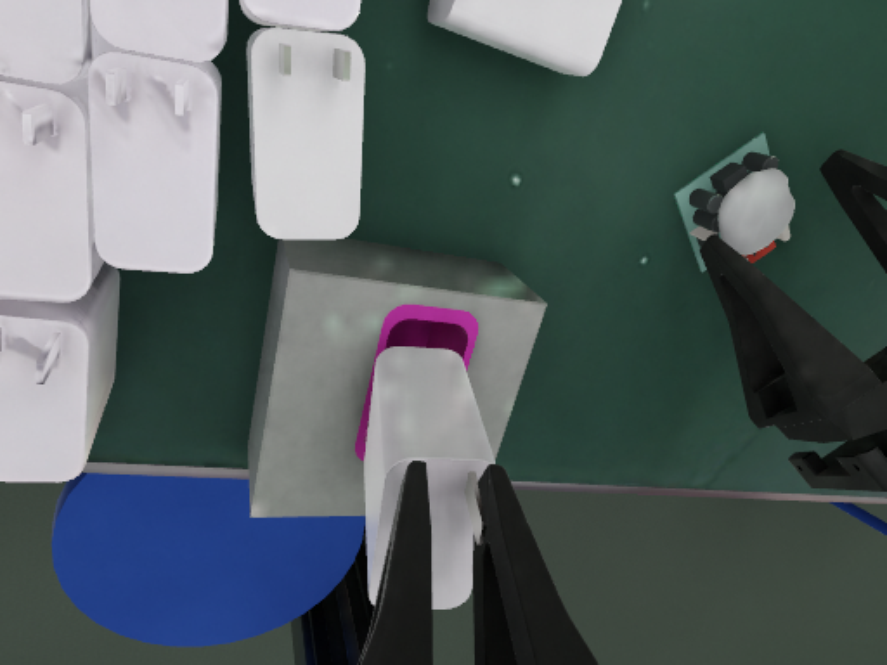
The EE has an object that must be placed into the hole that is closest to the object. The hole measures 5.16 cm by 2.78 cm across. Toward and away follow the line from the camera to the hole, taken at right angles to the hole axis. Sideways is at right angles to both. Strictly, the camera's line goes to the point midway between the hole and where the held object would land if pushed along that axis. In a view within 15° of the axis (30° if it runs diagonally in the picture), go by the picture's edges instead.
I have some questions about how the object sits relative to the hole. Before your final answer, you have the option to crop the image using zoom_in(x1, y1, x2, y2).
zoom_in(220, 200, 670, 650)
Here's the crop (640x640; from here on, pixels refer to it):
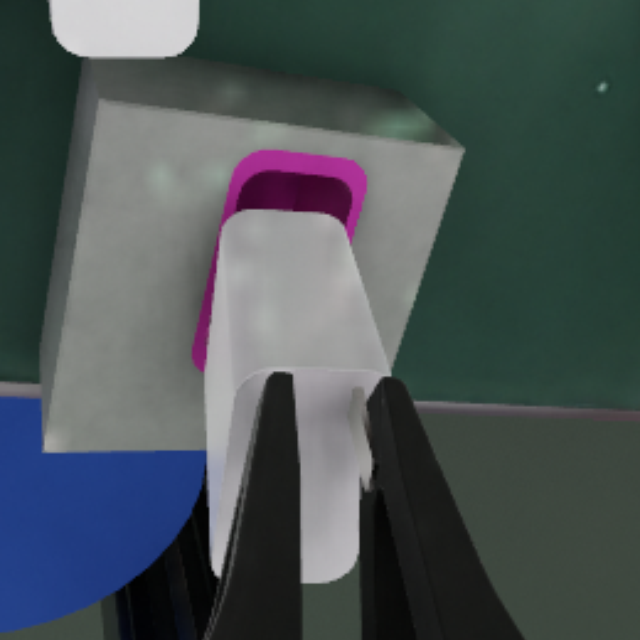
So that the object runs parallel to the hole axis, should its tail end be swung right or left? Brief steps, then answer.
Leading end at (273, 309)
50 mm back along its center line: (299, 481)
If it were straight, that would be at (345, 466)
The difference has a component of 48.1 px left
At about 5.84 px/mm, that's 48.1 / 5.84 = 8.2 mm
Its tail end leans asin(8.2 / 50) = 9° that way, so its leading end points right
Final answer: Right
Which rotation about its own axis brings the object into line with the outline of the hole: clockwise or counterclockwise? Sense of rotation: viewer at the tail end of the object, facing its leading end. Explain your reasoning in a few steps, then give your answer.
Across its leading end, its midline runs from (212, 306) to (332, 311)
Matched to the hole, that would run from (213, 301) to (330, 317)
So it's rolled about 6° counterclockwise
Final answer: Clockwise
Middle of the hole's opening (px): (278, 271)
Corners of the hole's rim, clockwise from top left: (245, 166), (359, 179), (306, 362), (200, 359)
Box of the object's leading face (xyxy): [202, 206, 350, 398]
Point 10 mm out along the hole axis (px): (289, 293)
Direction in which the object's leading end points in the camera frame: [-0.14, -0.47, 0.87]
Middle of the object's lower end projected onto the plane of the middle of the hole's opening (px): (258, 276)
